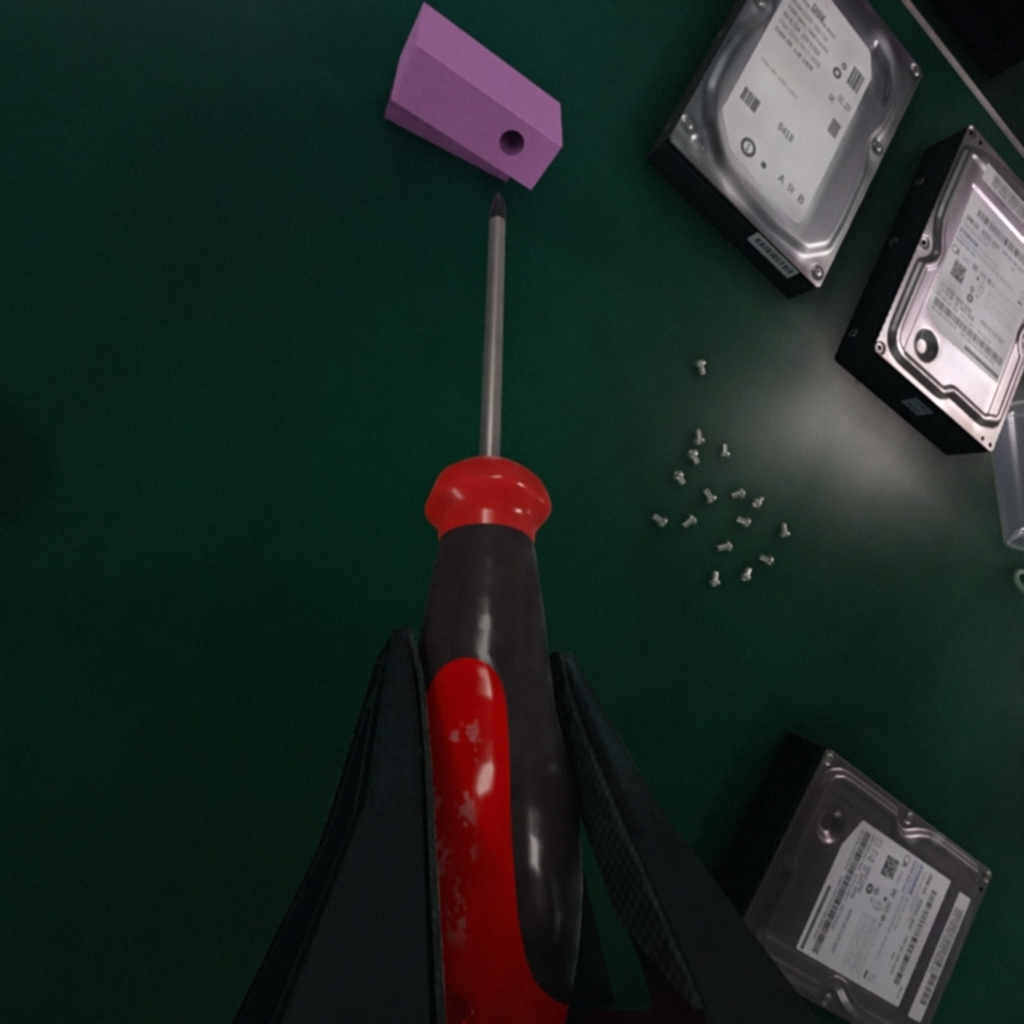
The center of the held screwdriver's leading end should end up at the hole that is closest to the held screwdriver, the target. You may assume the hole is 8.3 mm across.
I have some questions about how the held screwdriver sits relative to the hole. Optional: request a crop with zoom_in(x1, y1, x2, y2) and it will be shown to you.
zoom_in(430, 80, 600, 250)
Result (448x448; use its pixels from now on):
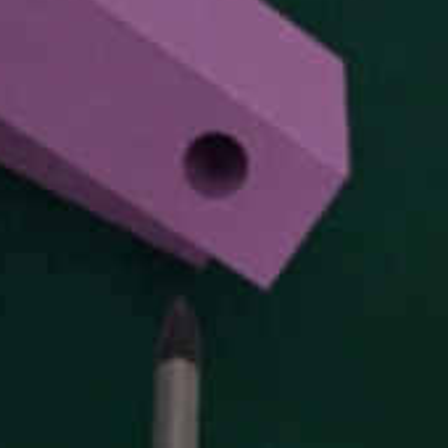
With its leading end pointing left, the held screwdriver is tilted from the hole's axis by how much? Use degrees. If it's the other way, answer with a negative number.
0
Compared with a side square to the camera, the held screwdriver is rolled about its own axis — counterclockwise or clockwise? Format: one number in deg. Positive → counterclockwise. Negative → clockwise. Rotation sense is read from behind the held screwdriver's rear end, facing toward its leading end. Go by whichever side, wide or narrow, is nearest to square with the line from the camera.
-30
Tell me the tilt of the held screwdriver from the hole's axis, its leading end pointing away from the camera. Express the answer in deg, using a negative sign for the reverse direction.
-1
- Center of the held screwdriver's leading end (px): (179, 301)
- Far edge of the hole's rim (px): (214, 199)
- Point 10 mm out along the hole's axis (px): (214, 211)
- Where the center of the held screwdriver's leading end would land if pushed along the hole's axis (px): (185, 165)
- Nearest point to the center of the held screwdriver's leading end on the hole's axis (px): (212, 302)
